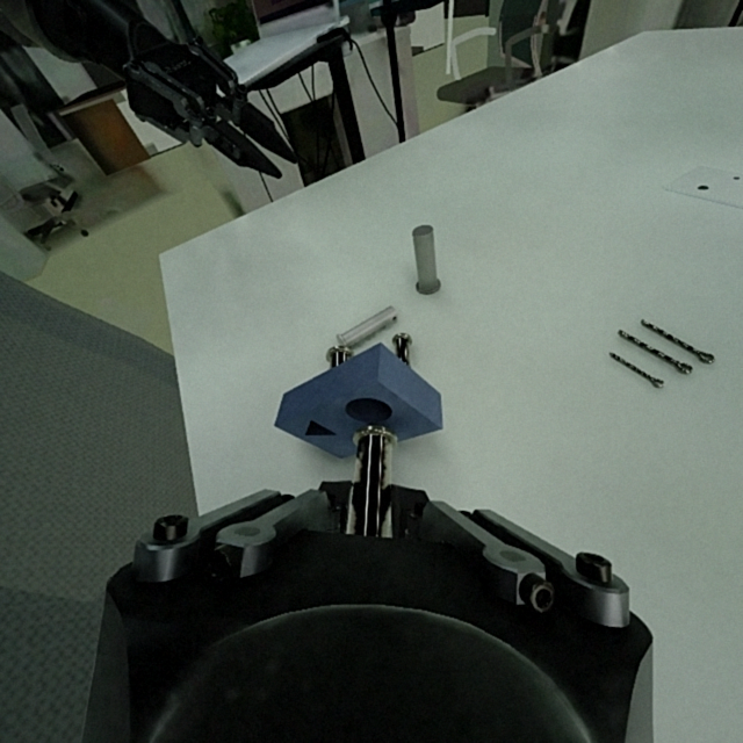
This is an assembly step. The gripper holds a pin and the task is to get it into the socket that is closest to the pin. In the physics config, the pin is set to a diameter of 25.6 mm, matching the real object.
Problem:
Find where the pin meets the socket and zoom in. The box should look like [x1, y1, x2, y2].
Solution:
[270, 360, 520, 610]
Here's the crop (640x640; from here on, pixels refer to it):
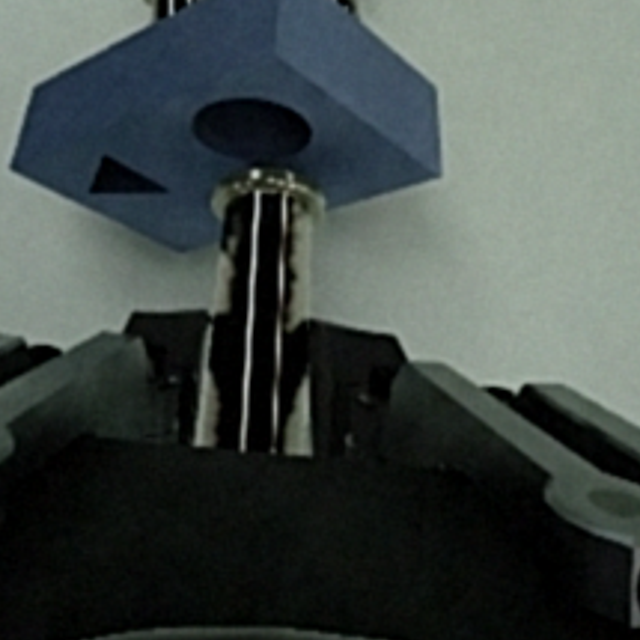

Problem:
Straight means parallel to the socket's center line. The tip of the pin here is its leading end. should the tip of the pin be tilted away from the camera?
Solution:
no

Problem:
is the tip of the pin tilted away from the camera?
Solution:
yes

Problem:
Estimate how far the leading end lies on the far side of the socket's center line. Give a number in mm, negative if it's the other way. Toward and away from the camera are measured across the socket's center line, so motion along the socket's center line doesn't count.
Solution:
12.8

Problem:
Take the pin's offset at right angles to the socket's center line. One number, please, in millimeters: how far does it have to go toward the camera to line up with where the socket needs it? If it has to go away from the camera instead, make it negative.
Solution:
+12.8 mm

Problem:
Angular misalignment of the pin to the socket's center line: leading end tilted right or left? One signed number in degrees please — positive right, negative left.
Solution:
0
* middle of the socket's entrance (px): (251, 131)
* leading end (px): (269, 196)
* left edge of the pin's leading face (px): (213, 191)
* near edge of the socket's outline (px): (253, 98)
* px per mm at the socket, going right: 4.5
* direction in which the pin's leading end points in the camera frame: [0.07, -0.74, 0.67]
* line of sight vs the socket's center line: 60°

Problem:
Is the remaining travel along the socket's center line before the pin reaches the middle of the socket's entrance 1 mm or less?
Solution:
no
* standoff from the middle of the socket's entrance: 9.2 mm
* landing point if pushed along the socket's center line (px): (271, 160)
